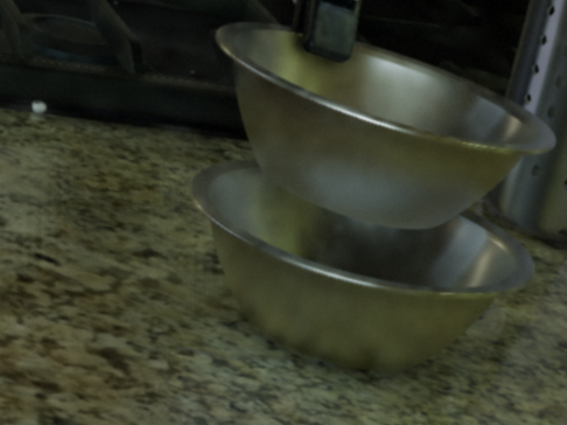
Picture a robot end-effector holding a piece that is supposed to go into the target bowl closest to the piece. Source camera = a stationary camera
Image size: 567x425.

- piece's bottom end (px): [348, 195]
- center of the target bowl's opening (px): [361, 222]
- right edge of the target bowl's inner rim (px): [517, 263]
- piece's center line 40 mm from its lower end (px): [378, 102]
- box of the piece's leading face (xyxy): [259, 159, 438, 232]
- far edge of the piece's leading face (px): [353, 174]
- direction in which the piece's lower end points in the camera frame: [-0.27, 0.94, 0.21]
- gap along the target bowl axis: 8.5 mm
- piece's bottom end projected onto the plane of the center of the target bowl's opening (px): [343, 214]

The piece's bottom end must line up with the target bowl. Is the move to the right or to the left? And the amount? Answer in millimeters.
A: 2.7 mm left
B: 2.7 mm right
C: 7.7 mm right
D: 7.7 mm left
C

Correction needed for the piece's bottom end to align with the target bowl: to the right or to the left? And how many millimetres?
right, 7.7 mm

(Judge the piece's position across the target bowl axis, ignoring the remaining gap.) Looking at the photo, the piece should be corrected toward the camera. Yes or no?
Yes

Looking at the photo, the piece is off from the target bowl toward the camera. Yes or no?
No

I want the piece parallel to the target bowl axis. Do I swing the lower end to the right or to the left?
right

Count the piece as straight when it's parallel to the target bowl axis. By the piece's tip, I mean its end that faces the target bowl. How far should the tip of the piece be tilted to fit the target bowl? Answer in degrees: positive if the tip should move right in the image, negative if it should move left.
+4.1°

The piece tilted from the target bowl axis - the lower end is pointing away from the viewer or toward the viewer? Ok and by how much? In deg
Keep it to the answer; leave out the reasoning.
toward, 2.9°

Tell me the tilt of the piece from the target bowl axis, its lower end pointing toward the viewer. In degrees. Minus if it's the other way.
2.9
